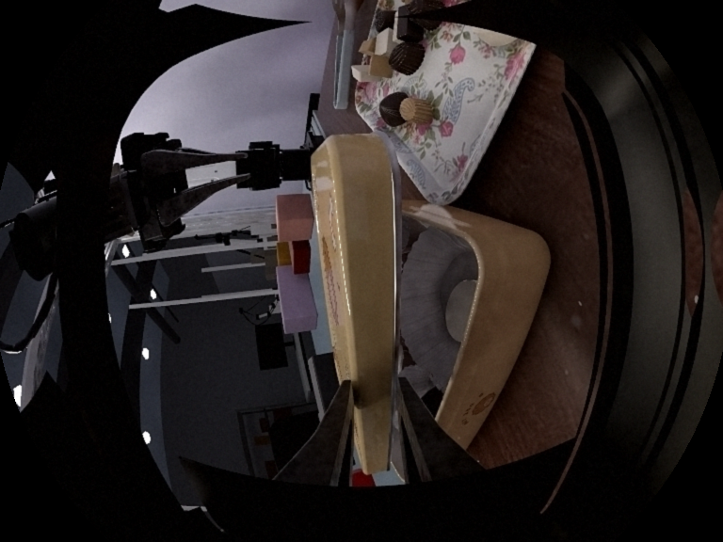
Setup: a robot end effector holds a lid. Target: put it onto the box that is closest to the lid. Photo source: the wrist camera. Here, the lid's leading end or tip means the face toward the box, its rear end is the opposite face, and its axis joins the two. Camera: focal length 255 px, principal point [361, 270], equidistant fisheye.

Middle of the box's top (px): [386, 360]
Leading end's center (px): [362, 320]
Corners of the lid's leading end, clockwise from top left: [334, 151], [400, 122], [390, 477], [352, 366]
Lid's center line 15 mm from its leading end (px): [336, 325]
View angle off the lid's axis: 80.4°
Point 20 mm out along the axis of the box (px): [357, 367]
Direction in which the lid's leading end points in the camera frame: [0.97, -0.14, 0.19]
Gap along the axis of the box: 15 mm
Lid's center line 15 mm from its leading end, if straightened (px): [337, 324]
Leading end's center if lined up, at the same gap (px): [365, 365]
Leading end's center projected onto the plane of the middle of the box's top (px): [385, 316]

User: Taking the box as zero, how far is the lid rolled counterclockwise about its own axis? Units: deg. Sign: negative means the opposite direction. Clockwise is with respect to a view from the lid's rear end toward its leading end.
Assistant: -0.3

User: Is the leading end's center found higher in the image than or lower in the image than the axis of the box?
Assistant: Higher

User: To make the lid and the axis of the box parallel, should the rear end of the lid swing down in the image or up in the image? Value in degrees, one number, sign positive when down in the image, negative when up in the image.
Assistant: 0.6

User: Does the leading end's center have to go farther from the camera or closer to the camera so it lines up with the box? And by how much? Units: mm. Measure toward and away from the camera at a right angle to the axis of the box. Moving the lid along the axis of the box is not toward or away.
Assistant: Farther, 13 mm

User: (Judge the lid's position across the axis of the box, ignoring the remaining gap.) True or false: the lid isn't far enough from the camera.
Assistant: True

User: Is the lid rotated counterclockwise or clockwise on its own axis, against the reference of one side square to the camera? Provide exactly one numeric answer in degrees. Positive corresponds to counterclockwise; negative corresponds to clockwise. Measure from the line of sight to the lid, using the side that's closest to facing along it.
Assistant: -35.8

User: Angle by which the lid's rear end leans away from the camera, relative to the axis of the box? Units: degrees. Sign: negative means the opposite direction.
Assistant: 8.6
